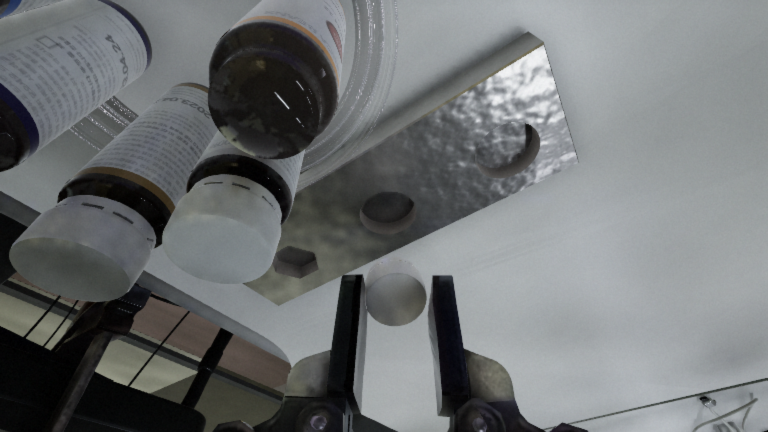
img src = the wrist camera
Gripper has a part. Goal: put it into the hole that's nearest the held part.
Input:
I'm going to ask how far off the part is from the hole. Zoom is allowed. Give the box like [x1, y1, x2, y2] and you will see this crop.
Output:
[280, 150, 480, 350]
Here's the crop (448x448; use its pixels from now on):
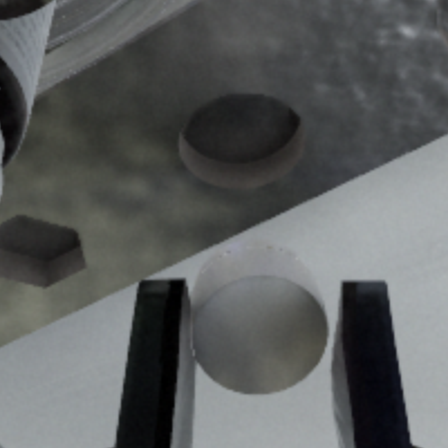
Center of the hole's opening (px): (242, 143)
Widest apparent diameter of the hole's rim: 127 px
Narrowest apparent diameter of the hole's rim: 95 px
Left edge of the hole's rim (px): (179, 149)
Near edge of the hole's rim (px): (237, 93)
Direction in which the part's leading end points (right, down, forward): [-0.04, -0.30, 0.95]
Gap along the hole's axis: 36.1 mm
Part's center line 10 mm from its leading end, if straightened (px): (258, 344)
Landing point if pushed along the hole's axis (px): (240, 151)
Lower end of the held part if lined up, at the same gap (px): (256, 285)

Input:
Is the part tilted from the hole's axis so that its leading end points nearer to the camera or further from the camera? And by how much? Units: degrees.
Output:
Further, 24°

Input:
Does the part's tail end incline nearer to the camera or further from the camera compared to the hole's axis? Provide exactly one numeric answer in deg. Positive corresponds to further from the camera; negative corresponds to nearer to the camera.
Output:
-24

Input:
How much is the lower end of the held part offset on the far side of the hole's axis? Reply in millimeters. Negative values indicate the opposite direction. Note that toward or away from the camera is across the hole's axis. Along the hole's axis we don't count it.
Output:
2.2

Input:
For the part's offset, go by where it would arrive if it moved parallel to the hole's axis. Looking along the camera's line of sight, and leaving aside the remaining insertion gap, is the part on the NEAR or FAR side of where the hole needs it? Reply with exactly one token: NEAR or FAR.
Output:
FAR
